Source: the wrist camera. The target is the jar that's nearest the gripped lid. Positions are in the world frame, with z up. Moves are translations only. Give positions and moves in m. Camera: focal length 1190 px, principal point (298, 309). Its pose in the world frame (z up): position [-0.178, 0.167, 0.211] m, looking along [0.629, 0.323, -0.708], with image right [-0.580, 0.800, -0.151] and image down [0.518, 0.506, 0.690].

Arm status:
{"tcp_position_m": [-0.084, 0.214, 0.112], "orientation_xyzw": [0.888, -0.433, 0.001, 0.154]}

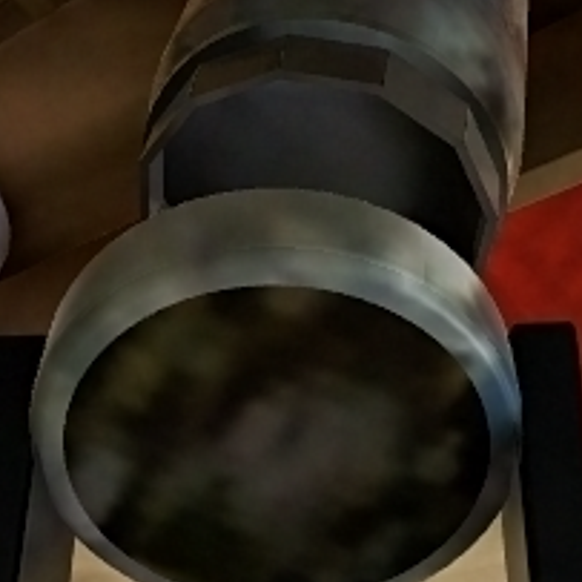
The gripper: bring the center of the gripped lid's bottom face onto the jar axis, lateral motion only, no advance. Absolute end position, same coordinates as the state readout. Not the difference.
[-0.084, 0.214, 0.112]

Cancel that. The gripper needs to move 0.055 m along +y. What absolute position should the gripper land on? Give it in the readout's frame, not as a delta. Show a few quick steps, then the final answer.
Now at [-0.084, 0.214, 0.112]
Move by [0.000, 0.055, 0.000]
x: -0.084 + 0.000 = -0.084
y: 0.214 + 0.055 = 0.269
z: 0.112 + 0.000 = 0.112
=> [-0.084, 0.269, 0.112]

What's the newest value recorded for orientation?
[0.888, -0.433, 0.001, 0.154]
